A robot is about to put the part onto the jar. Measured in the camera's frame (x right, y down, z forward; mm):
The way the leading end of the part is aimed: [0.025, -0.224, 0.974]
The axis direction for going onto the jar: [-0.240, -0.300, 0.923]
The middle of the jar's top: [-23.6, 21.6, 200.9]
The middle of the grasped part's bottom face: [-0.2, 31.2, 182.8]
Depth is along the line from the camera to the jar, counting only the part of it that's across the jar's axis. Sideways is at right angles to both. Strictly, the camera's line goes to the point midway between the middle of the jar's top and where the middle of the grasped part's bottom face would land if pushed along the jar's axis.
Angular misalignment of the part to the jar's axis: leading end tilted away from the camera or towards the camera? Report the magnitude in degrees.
10.1 degrees away

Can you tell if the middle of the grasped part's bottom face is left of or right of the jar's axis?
Right

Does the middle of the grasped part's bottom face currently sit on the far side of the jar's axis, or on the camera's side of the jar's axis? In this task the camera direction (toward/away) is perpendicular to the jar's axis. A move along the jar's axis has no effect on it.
Far side

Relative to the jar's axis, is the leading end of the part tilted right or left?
Right
